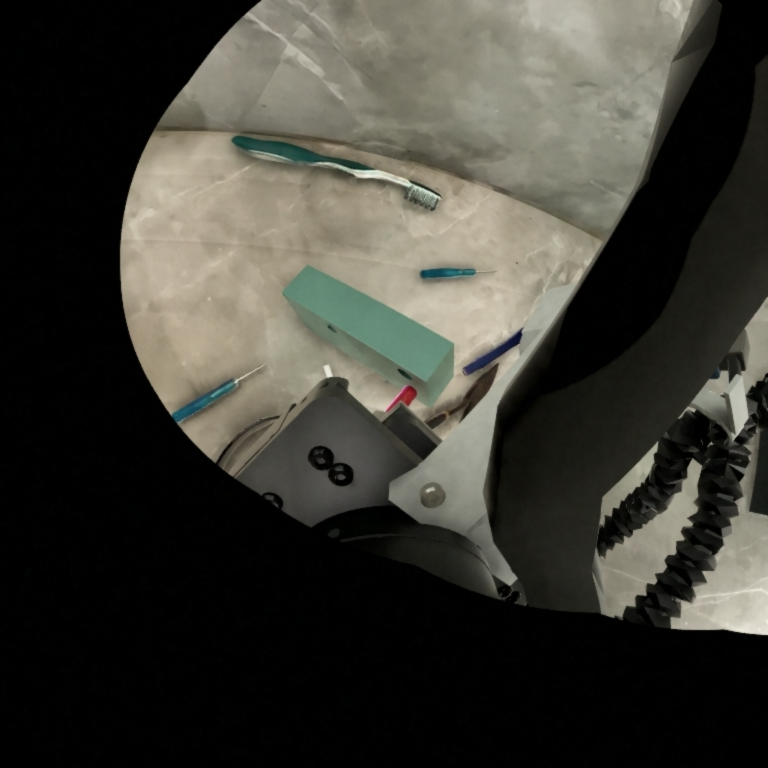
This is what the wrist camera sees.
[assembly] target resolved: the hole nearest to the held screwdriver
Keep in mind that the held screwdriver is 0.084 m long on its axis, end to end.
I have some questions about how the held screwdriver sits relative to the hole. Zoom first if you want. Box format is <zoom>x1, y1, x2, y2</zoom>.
<zoom>360, 320, 460, 420</zoom>
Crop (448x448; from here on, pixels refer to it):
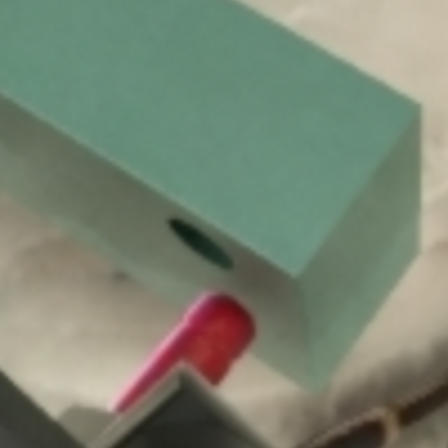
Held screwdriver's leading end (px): [240, 303]
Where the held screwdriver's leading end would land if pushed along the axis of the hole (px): [251, 287]
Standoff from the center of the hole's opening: 2 mm
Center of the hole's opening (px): [201, 244]
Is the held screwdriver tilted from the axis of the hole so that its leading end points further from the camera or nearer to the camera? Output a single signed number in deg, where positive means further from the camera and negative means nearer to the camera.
-4
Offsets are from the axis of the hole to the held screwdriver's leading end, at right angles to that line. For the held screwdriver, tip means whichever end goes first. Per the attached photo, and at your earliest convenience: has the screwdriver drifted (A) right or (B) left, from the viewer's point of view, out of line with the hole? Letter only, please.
A
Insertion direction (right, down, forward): [0.60, -0.78, 0.19]
